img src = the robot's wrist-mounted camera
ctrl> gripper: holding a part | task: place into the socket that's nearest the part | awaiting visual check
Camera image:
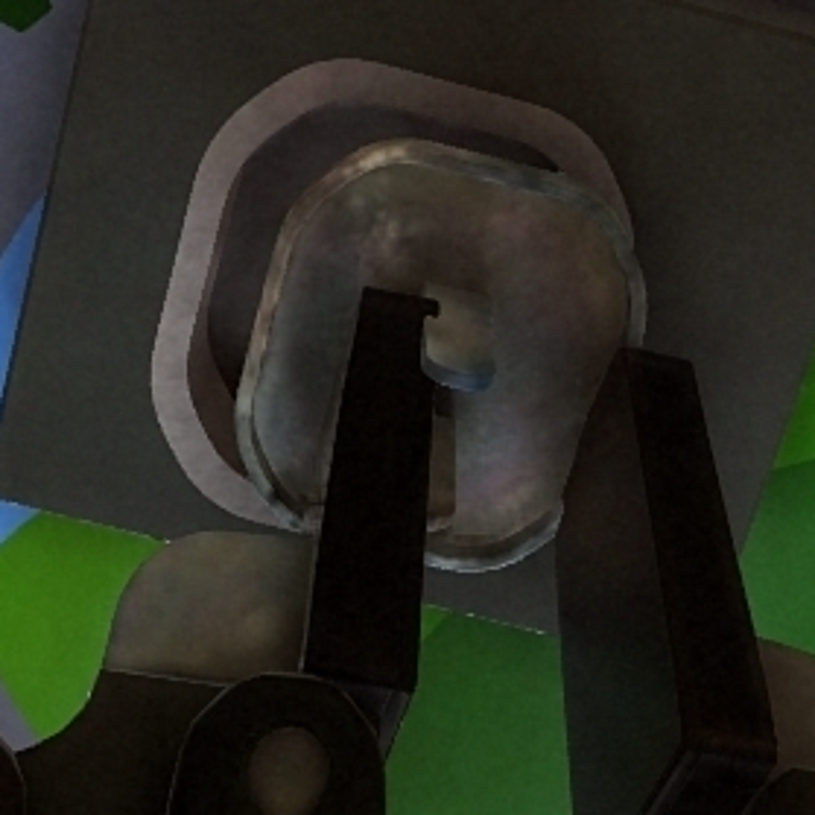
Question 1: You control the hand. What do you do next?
Move the part 4.9 mm to the left. Then push it straight in.

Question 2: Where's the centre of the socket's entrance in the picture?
[389, 320]

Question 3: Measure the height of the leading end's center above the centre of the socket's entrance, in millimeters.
7.0

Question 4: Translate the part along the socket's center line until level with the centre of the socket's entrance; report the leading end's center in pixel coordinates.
[439, 318]

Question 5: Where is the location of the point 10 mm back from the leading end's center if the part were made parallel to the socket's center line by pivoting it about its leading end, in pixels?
[437, 405]

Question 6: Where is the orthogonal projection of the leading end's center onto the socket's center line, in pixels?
[386, 353]

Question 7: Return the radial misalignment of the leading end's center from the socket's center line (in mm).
4.9
